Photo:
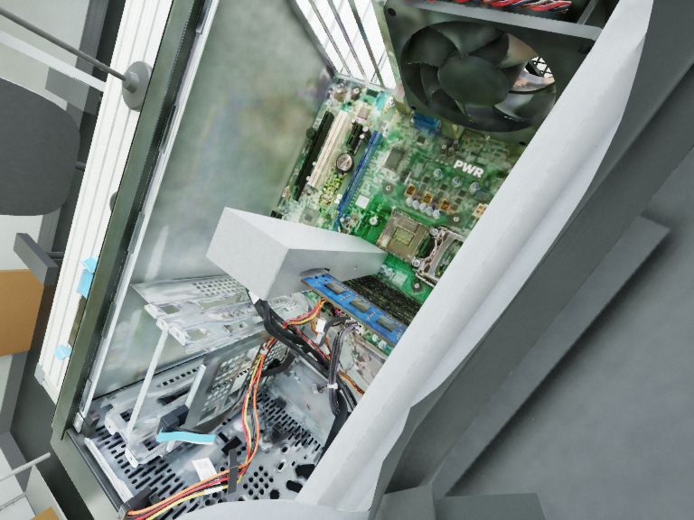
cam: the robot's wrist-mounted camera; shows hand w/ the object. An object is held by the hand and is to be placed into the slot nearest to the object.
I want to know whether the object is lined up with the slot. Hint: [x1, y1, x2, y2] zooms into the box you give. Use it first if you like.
[260, 200, 430, 370]
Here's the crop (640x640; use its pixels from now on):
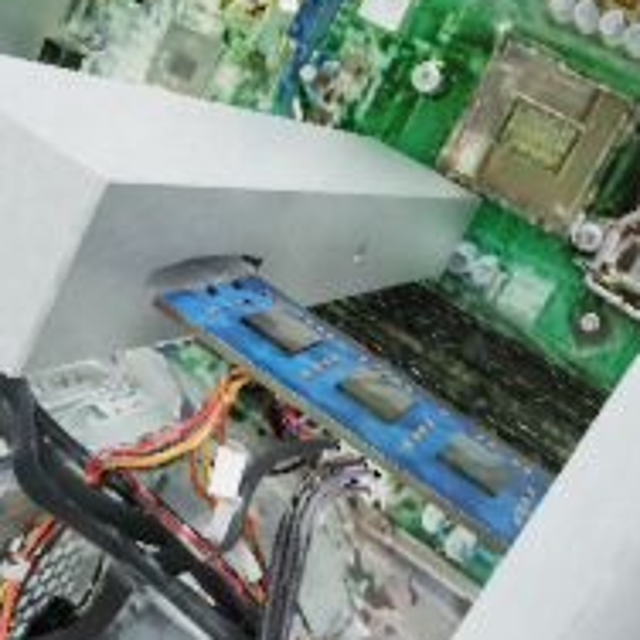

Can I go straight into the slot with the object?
Not yet. Swing the object's rear end 3° nearer to the camera, pivoting on its leading end. Move the object 2.1 mm toward the top of the picture. Then slide it straight in.
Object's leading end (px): x=209, y=288
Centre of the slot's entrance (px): x=210, y=270
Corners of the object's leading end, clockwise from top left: x=156, y=295, x=256, y=275, x=252, y=282, x=151, y=304
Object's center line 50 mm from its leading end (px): x=524, y=506
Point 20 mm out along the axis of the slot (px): x=327, y=347
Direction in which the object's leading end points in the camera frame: [-0.81, -0.52, 0.27]
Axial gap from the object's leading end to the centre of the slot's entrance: 1.5 mm
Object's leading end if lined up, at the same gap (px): x=218, y=275
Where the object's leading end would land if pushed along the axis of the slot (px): x=201, y=282
